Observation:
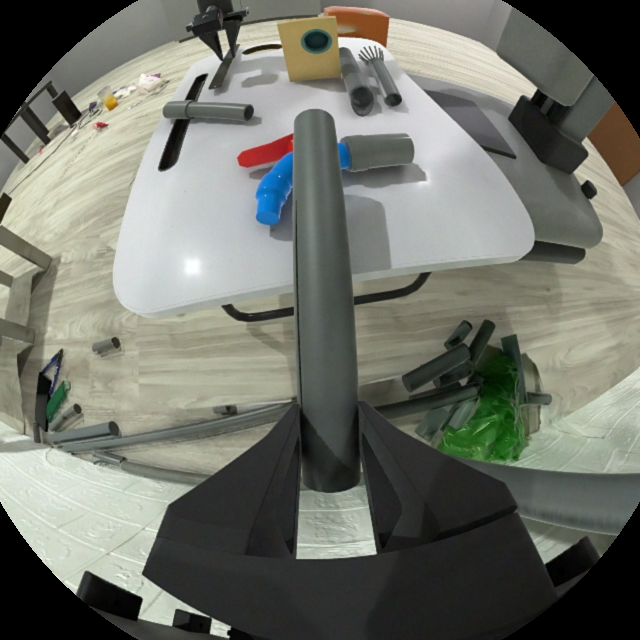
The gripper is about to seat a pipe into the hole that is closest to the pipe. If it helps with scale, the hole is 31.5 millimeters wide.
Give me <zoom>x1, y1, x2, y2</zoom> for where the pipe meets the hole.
<zoom>150, 0, 460, 310</zoom>
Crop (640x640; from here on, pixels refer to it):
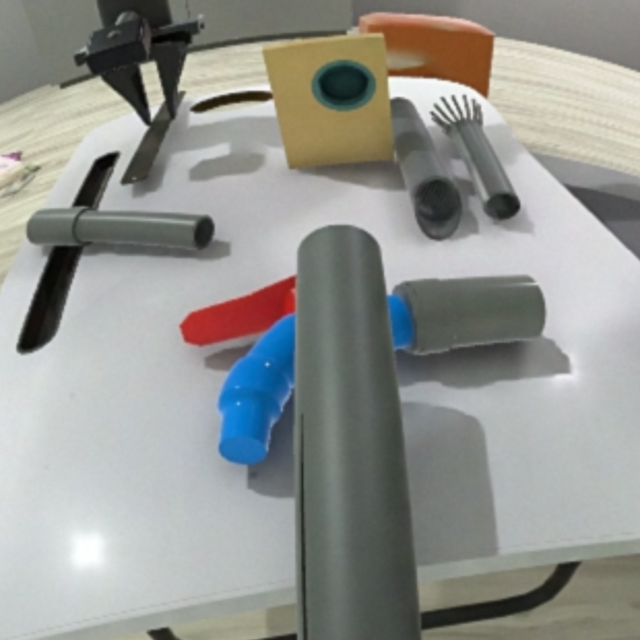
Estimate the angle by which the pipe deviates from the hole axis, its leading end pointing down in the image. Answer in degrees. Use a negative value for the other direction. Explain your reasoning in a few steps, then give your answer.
Leading end at [339, 255]
50 mm back along its center line: [344, 359]
If it were straight, that would be at [340, 349]
The difference has a component of 11.1 px down in the image
At about 2.55 px/mm, that's 11.1 / 2.55 = 4.4 mm
Its back end leans asin(4.4 / 50) = 5° that way, so its leading end points up in the image
Answer: -5
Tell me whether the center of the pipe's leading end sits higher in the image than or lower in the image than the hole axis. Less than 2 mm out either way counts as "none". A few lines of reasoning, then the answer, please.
Leading end at [339, 255], hole at [343, 85]
Gap along the axis ≈ 218.1 mm
Pushed straight in, it lands at [336, 98]
Its miss has a component of 12.9 px down in the image
Scale that way ≈ 1.3 px/mm
Offset = 12.9 / 1.3 = 9.9 mm
Answer: Lower
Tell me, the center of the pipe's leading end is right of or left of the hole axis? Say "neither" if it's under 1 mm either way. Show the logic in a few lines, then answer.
Leading end at [339, 255], hole at [343, 85]
Gap along the axis ≈ 218.1 mm
Pushed straight in, it lands at [336, 98]
Its miss has a component of 7.3 px left
Scale that way ≈ 1.65 px/mm
Offset = 7.3 / 1.65 = 4.4 mm
Answer: Left
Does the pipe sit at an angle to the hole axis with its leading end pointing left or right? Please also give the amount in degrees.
Left, 1°
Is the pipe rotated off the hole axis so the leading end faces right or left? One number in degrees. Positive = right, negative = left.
-1
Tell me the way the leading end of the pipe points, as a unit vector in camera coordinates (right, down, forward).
[-0.04, -0.99, 0.15]
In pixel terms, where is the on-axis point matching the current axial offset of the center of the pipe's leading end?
[352, 231]
